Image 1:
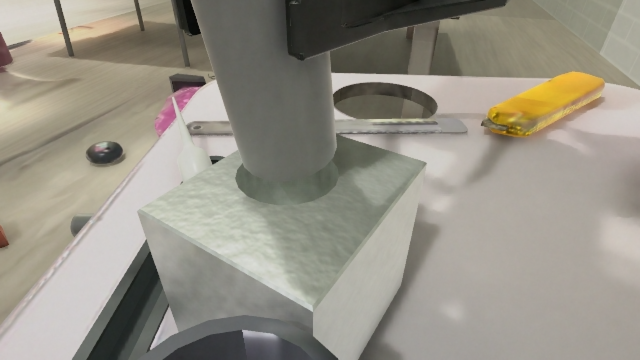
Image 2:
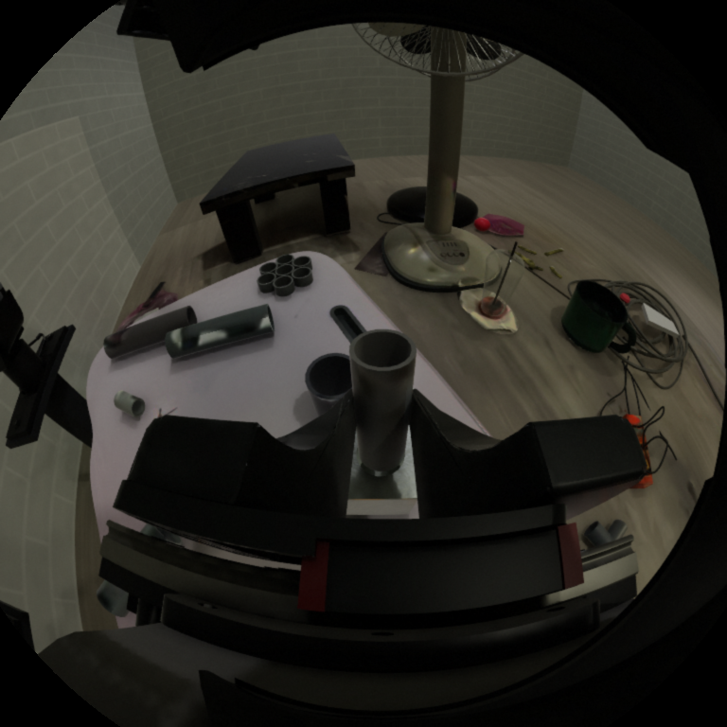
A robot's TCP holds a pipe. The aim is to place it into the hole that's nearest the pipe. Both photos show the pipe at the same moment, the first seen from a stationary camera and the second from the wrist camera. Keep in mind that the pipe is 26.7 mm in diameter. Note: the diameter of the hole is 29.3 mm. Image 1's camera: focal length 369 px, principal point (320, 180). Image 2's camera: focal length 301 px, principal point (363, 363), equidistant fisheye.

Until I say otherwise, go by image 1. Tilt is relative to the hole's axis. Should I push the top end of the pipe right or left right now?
Right
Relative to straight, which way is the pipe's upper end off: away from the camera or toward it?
Its upper end is off toward the camera.
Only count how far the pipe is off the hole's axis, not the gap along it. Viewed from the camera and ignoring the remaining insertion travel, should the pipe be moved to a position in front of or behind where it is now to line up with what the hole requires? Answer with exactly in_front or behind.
in_front
